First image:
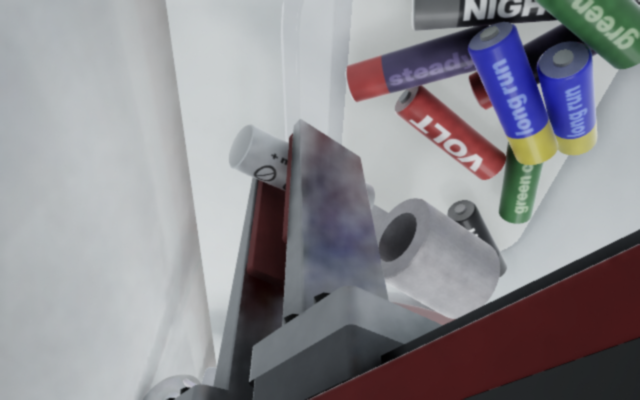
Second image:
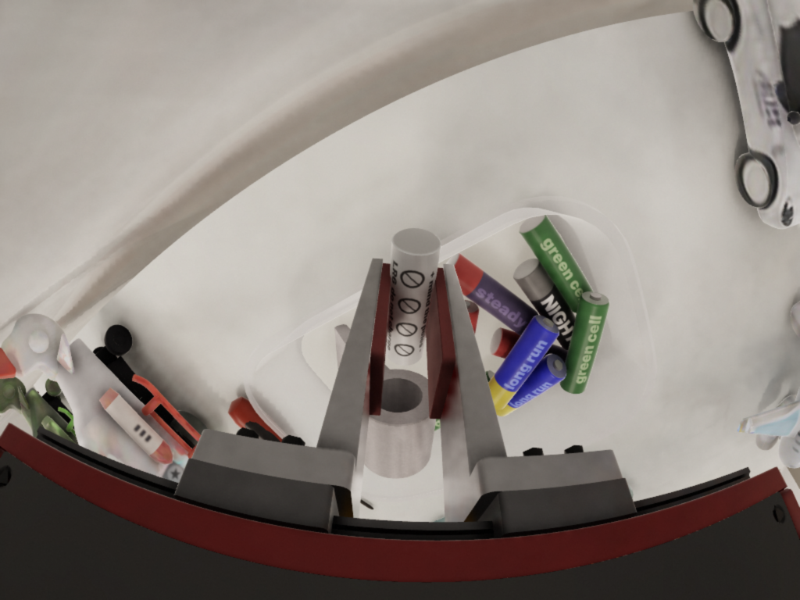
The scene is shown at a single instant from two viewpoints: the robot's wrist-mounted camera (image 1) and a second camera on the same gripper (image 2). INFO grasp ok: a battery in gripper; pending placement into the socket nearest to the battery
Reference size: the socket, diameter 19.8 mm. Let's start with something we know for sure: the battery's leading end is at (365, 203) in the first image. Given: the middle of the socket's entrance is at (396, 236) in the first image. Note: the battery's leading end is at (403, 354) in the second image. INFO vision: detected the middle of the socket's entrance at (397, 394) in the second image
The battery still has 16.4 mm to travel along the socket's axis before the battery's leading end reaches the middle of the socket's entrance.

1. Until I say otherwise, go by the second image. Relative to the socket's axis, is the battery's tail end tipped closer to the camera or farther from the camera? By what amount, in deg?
Closer, 14.3°
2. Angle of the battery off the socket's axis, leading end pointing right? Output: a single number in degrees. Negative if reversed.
-2.4
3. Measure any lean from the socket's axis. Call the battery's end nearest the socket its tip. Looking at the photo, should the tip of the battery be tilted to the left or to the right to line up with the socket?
To the right.
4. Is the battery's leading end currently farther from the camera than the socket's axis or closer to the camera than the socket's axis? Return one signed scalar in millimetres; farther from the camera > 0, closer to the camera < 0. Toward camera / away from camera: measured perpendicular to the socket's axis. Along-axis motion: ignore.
4
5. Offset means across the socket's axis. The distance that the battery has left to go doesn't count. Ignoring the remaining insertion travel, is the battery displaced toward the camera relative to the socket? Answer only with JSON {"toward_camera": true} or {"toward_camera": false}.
{"toward_camera": false}
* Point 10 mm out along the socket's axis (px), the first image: (375, 223)
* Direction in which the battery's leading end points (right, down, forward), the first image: [0.78, 0.34, 0.53]
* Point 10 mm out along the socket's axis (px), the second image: (397, 374)
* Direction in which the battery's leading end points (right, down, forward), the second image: [-0.07, 0.74, 0.67]
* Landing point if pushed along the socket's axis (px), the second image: (402, 387)
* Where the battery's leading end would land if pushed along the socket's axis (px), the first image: (399, 225)
